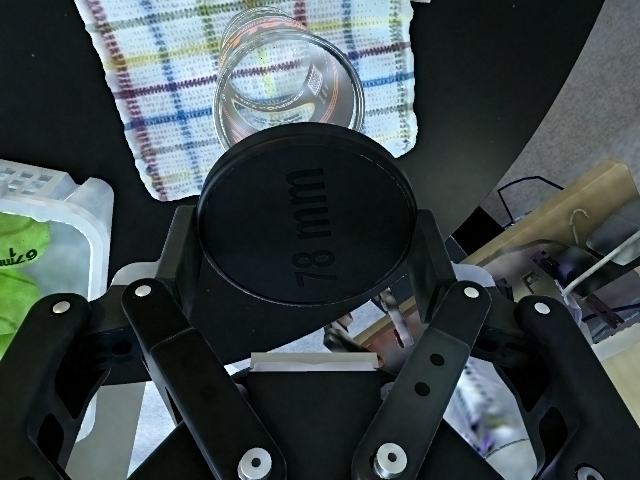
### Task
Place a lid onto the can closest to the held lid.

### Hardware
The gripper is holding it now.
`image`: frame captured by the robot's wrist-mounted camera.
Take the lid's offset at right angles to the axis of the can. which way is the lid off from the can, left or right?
left
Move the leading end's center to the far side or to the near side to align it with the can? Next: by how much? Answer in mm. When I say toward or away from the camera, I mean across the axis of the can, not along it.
Near side, 17.1 mm
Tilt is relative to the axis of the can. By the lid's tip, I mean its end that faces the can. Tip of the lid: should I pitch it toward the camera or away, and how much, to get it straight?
Away, 7.1°
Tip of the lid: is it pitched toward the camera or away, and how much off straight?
Toward, 7.1°
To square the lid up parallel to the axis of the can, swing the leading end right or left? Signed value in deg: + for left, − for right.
10.3
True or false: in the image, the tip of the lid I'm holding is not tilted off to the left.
True
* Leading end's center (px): (307, 219)
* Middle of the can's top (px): (291, 115)
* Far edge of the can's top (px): (314, 181)
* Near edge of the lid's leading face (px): (268, 127)
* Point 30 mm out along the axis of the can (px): (299, 134)
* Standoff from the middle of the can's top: 72.3 mm
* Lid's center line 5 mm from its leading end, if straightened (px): (309, 226)
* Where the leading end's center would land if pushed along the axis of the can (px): (286, 152)
